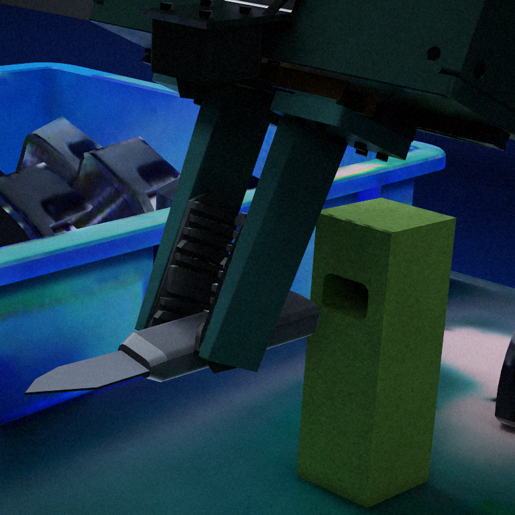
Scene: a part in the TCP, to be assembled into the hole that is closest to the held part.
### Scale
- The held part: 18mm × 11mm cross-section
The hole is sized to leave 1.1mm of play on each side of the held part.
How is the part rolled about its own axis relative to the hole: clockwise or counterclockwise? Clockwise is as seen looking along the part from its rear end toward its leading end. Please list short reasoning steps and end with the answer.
Across its leading end, its midline runs from [302, 321] to [307, 297]
Matched to the hole, that would run from [304, 322] to [306, 296]
So it's rolled about 11° clockwise
So: Clockwise

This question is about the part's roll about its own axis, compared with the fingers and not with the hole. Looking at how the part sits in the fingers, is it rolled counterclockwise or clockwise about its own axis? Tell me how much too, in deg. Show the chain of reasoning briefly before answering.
Across its leading end, its midline runs from [302, 321] to [307, 297]
Square in the fingers, that would run from [304, 322] to [306, 296]
So it's rolled about 10° clockwise
So: 10 degrees clockwise

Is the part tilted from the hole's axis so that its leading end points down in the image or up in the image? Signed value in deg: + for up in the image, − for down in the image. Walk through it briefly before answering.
Leading end at [305, 309]
50 mm back along its center line: [197, 341]
If it were straight, that would be at [197, 339]
The difference has a component of 2.7 px down in the image
At about 3.24 px/mm, that's 2.7 / 3.24 = 0.8 mm
Its rear end leans asin(0.8 / 50) = 1° that way, so its leading end points up in the image
So: 1

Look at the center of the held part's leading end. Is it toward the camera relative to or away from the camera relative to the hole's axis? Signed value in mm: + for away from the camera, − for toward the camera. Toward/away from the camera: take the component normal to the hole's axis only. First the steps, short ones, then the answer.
Leading end at [305, 309], hole at [345, 296]
Gap along the axis ≈ 16.5 mm
Pushed straight in, it lands at [337, 300]
Its miss has a component of 8.4 px away from the camera
Scale that way ≈ 2.17 px/mm
Offset = 8.4 / 2.17 = 3.9 mm
So: 3.9

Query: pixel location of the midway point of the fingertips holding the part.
[196, 347]

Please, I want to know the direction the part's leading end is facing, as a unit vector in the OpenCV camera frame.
[0.69, -0.17, 0.70]

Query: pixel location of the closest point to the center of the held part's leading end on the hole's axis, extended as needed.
[312, 305]
